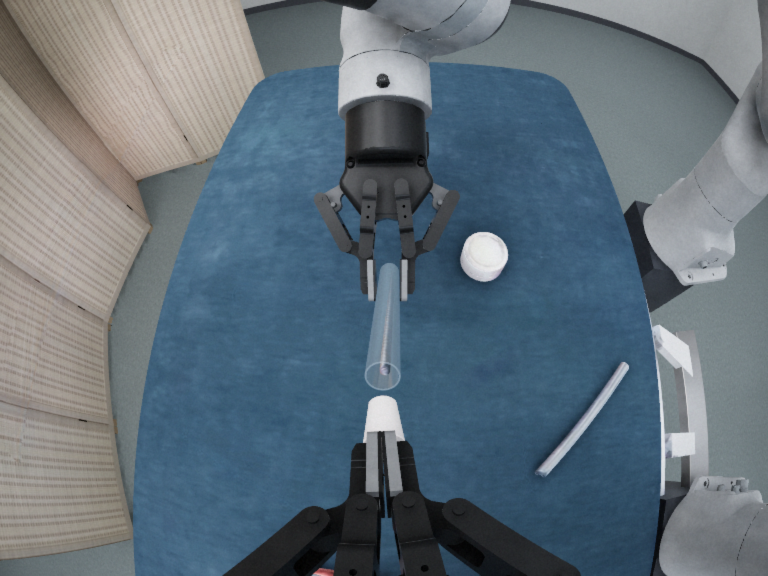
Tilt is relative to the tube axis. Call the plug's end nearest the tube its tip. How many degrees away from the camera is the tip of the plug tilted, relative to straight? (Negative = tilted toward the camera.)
-14°

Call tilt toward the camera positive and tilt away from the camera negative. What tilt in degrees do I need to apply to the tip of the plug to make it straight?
-14°

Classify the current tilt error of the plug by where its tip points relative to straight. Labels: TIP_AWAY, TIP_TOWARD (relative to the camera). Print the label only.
TIP_TOWARD

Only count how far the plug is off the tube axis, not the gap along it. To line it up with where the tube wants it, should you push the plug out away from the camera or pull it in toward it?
Pull in

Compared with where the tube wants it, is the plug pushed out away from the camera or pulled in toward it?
Pushed out

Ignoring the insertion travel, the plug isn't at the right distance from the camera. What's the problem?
It's too far from the camera.

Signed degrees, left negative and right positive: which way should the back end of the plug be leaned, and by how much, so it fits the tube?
-4°

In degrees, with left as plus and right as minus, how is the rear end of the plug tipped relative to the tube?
-4°

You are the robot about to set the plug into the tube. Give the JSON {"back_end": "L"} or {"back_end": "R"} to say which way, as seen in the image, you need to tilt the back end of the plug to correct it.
{"back_end": "L"}
